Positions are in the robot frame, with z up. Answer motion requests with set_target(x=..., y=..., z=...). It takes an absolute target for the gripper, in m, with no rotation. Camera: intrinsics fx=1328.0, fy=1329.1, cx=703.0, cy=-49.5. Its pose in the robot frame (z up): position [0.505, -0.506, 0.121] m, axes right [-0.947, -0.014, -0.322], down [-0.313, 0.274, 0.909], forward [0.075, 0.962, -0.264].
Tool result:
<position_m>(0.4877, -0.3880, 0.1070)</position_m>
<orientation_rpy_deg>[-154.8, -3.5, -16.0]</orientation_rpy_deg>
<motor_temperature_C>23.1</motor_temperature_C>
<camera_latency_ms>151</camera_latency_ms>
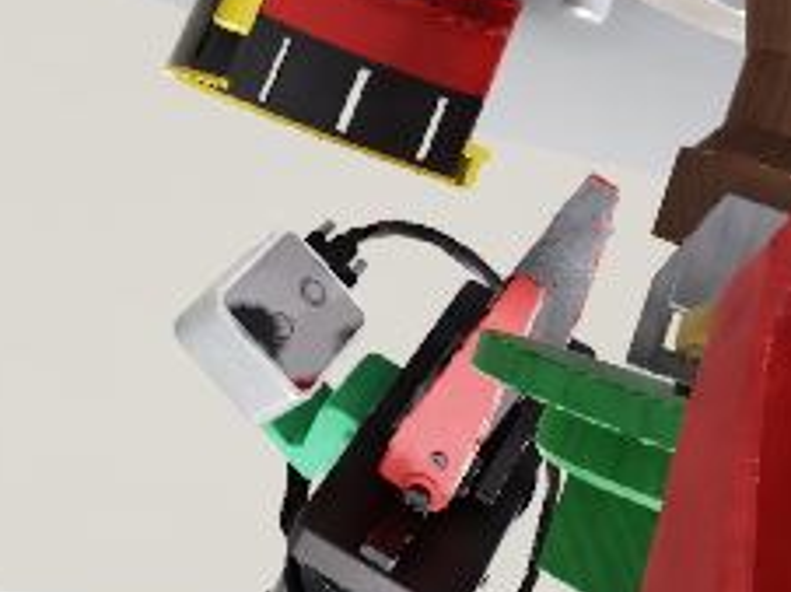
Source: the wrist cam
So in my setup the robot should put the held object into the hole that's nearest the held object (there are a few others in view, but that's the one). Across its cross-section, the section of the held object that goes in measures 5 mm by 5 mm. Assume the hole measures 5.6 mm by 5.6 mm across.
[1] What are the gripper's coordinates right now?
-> (0.4877, -0.3880, 0.1070)
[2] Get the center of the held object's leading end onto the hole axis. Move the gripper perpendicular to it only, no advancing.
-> set_target(x=0.4881, y=-0.3880, z=0.1071)
